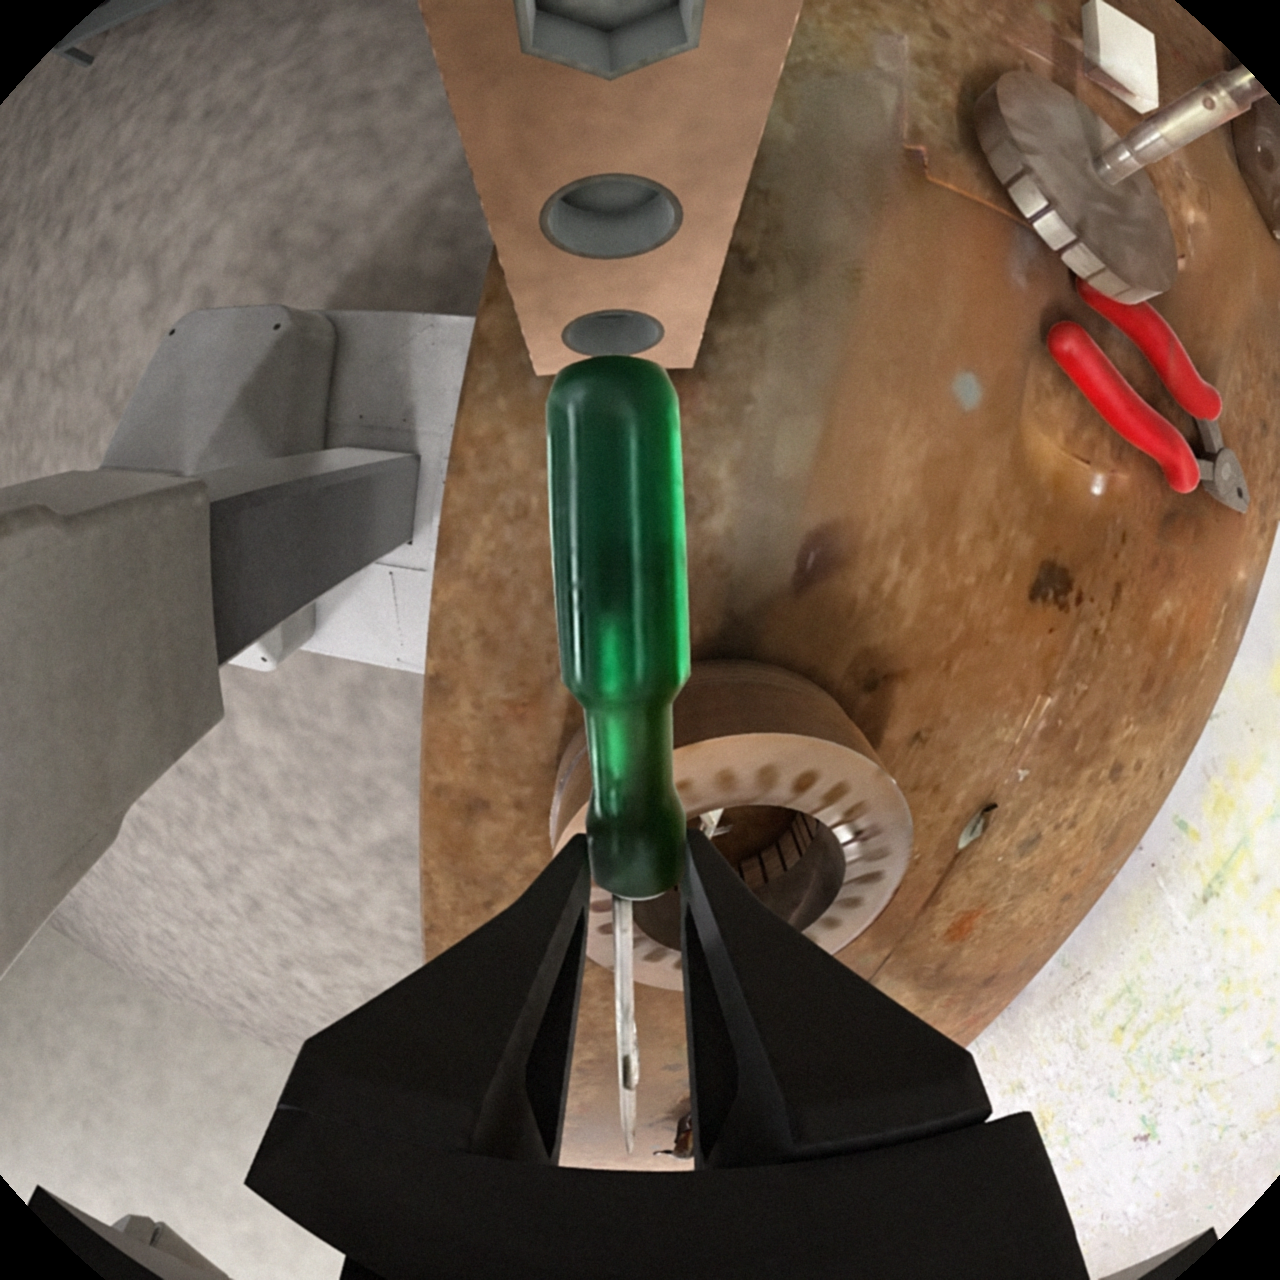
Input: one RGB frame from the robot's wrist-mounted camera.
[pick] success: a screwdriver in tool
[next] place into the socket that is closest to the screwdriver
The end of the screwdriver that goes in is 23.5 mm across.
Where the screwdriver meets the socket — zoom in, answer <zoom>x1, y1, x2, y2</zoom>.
<zoom>170, 20, 920, 770</zoom>
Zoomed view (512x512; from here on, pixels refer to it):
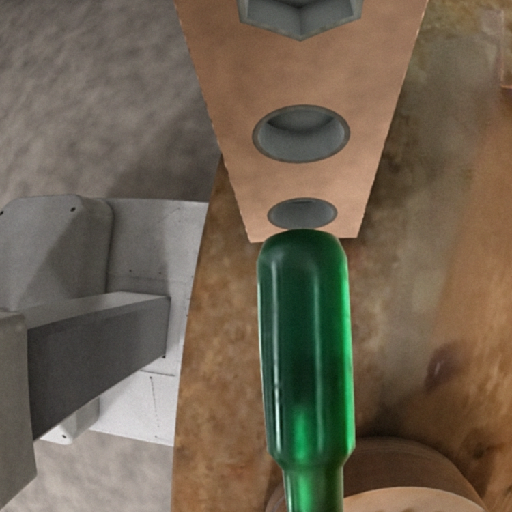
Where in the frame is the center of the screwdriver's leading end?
(300, 233)
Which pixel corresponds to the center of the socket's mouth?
(301, 136)
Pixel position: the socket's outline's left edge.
(258, 139)
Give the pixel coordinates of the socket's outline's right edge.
(344, 135)
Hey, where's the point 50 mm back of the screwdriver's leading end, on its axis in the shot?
(308, 420)
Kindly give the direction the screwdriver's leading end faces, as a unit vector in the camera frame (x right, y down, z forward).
[-0.05, -0.99, -0.12]
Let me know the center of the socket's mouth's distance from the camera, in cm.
12.4 cm
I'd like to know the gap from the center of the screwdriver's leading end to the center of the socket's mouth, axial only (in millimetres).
32 mm
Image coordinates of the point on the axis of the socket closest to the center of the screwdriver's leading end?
(306, 228)
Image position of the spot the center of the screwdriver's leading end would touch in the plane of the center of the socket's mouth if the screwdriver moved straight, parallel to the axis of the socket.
(296, 142)
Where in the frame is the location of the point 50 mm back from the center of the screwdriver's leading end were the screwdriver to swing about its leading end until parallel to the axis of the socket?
(311, 421)
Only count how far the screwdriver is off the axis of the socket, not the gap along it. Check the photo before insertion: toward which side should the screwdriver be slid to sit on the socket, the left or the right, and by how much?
The right, 2 mm
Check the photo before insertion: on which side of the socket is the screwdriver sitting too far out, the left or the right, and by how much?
The left, 2 mm
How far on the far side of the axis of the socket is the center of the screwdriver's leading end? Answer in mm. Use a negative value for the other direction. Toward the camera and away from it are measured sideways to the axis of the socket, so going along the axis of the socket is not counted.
3
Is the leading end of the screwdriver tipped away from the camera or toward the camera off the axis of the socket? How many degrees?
toward, 5.5°
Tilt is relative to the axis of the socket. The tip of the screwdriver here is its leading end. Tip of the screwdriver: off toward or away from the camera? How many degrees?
Toward, 5.5°
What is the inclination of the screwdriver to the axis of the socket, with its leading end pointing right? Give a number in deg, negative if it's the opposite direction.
0.7
